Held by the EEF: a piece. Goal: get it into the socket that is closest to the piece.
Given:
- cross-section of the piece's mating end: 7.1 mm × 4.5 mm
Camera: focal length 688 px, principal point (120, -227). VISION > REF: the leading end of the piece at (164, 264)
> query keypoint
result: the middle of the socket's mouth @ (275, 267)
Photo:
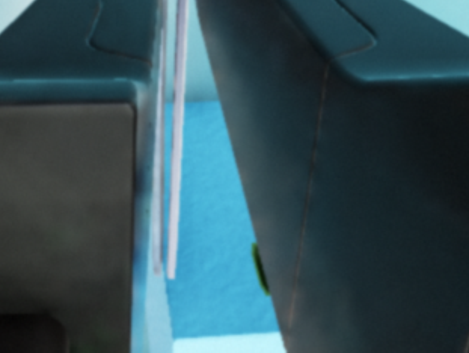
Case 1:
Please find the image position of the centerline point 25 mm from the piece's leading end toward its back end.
(168, 164)

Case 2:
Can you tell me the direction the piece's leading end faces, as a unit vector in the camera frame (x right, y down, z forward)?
[-0.01, 0.94, 0.33]

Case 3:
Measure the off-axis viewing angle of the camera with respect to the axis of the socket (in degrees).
40

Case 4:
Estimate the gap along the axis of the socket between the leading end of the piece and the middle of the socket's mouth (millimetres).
6.2

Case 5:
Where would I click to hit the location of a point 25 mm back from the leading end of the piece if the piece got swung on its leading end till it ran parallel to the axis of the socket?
(168, 156)

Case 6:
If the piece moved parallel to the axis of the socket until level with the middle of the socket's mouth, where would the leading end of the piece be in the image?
(163, 288)

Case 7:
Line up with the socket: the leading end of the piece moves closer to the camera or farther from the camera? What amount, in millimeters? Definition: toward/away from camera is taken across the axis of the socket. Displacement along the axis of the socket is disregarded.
8.8 mm farther

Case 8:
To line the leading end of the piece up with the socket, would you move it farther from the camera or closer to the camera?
farther

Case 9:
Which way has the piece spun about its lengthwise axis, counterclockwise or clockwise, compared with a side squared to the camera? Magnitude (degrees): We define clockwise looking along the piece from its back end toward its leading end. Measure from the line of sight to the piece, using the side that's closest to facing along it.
3 degrees clockwise

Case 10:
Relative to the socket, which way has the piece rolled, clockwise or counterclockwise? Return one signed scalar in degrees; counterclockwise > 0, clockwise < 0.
-13

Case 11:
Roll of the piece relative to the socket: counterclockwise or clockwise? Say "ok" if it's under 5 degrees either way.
clockwise

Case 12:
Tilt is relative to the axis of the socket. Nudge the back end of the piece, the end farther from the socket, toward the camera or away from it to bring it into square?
Away from it

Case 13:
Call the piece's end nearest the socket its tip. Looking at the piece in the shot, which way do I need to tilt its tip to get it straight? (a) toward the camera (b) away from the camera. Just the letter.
a

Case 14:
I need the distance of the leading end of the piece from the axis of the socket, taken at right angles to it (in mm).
22.9
